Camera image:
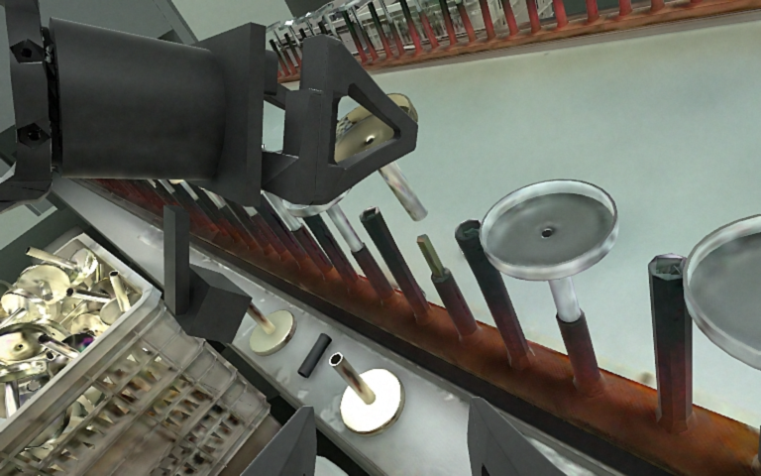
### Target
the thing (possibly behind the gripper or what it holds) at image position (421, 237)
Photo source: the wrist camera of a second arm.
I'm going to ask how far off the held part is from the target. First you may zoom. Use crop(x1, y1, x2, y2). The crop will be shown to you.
crop(370, 170, 470, 270)
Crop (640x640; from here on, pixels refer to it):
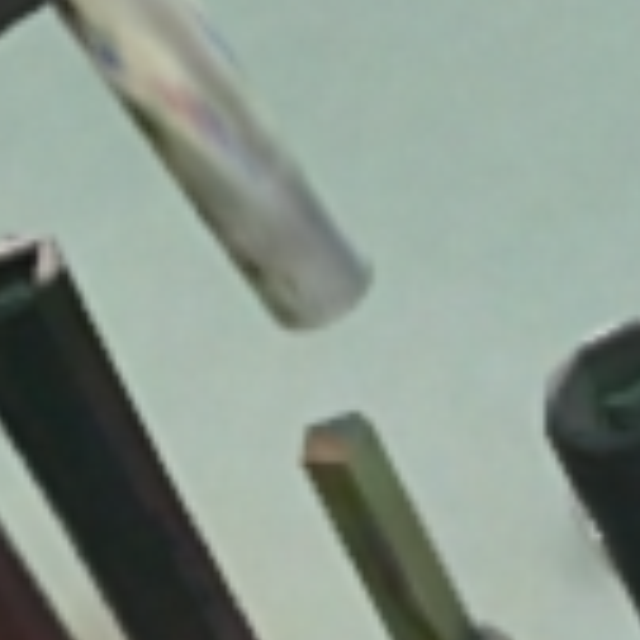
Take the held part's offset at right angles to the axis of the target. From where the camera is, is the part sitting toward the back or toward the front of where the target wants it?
back
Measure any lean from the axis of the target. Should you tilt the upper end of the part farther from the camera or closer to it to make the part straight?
farther
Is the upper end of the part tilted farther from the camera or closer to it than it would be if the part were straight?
closer
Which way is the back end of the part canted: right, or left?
It's canted left.
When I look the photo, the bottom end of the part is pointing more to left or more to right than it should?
right
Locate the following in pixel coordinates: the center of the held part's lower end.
(321, 288)
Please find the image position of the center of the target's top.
(332, 435)
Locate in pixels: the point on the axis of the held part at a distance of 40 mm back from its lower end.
(141, 26)
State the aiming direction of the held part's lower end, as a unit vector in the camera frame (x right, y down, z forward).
[0.50, 0.62, 0.60]
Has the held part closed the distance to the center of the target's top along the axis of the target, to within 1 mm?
No
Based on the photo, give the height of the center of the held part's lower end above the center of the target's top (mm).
15.4 mm
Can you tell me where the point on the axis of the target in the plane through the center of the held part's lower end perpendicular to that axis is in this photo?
(280, 333)
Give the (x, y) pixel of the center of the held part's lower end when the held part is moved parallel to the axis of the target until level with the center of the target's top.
(372, 391)
